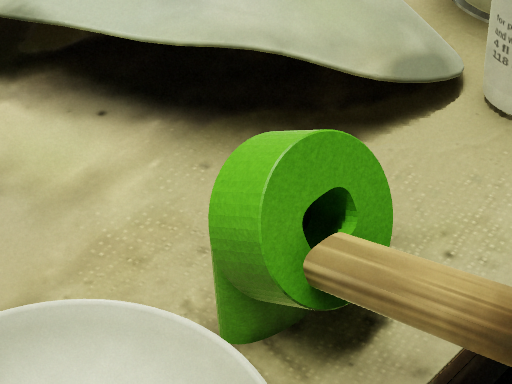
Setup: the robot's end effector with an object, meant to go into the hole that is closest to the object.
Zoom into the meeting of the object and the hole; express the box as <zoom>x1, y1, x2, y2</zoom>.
<zoom>242, 100, 512, 370</zoom>
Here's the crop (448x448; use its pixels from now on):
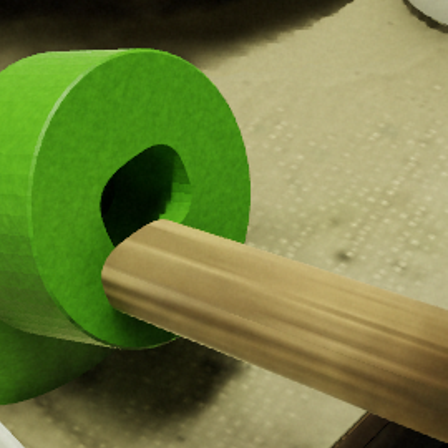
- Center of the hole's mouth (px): (146,199)
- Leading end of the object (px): (143,265)
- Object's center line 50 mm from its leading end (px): (314,326)
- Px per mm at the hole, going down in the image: 4.7
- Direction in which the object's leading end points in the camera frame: [-0.58, -0.18, 0.79]
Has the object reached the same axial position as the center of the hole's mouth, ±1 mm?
No
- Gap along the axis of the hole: 5.3 mm
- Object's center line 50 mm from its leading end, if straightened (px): (323,285)
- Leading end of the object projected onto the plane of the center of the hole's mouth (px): (126,263)
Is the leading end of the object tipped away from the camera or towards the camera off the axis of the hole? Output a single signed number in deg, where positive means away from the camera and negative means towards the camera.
1
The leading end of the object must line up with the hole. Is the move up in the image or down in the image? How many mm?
Up, 13.8 mm
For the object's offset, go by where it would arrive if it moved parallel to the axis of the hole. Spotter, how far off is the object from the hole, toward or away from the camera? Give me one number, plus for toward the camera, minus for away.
+4.3 mm
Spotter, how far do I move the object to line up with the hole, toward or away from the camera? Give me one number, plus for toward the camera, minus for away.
-4.3 mm
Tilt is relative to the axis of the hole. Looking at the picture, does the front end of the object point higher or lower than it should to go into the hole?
higher
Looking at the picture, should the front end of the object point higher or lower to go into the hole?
lower
